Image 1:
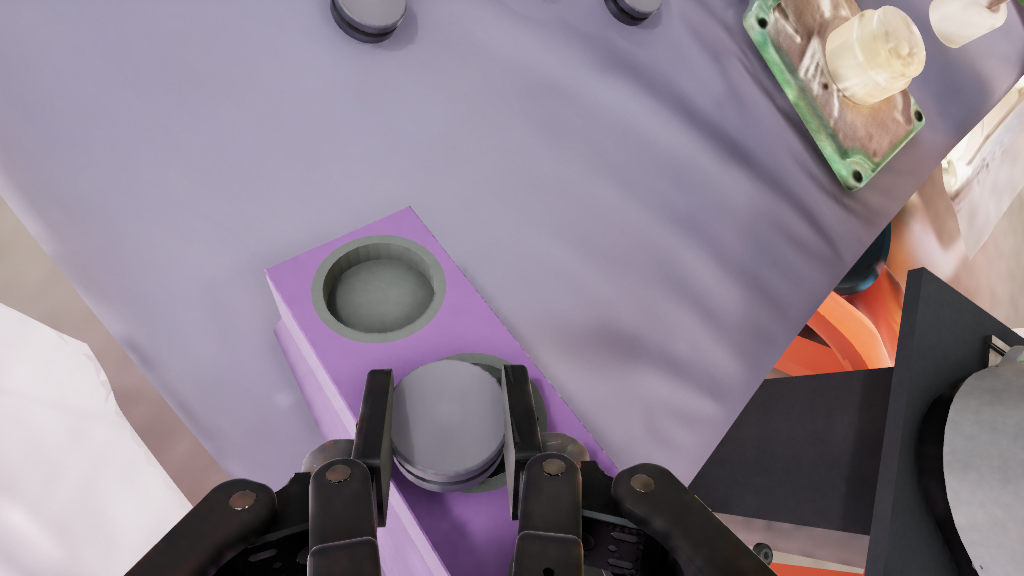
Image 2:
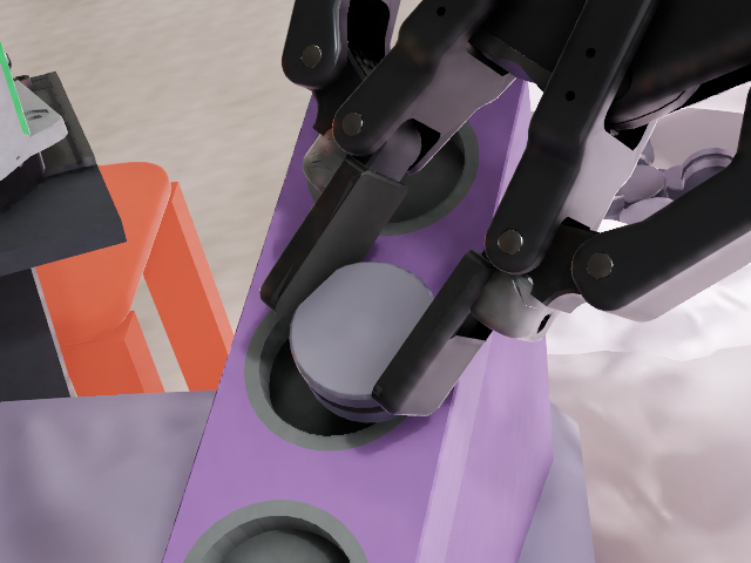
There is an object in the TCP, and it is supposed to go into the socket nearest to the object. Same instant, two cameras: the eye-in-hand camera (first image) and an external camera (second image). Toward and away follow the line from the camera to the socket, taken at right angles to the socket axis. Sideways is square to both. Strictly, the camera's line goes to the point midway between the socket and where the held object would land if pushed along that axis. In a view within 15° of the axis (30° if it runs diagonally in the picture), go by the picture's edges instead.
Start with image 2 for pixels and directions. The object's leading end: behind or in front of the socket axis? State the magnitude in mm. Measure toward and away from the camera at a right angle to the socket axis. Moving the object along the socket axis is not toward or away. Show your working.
Image 2: leading end at (375, 356), socket at (336, 360)
Image 1: leading end at (448, 436), socket at (472, 418)
Let g be the gap along the axis, d the offset away from image 2's camera, and s the offset to the right in image 2
s ≈ 8.7 mm
In image 2 it looks -3.0 mm out along the axis: 0.47 g + 0.88 d - 0.03 s = -3.0
In image 1 it looks -5.6 mm out along the axis: 0.41 g - 0.27 d - 0.87 s = -5.6
Solving: g = 2.0 mm, d = -4.2 mm
Final answer: 4.2 mm in front

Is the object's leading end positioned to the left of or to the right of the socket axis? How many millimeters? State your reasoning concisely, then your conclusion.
Leading end at (375, 356), socket at (336, 360)
Gap along the axis ≈ 2.0 mm
Pushed straight in, it lands at (377, 360)
Its miss has a component of 37.1 px to the right
Scale that way ≈ 4.26 px/mm
Offset = 37.1 / 4.26 = 8.7 mm
Final answer: 8.7 mm right
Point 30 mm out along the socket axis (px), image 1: (476, 371)
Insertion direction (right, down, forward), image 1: [-0.08, 0.58, 0.81]
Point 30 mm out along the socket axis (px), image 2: (308, 301)
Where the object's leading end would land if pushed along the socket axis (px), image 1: (448, 439)

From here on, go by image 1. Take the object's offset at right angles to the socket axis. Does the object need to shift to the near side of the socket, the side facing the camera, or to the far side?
far

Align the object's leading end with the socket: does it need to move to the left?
No

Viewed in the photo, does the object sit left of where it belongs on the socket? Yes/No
Yes
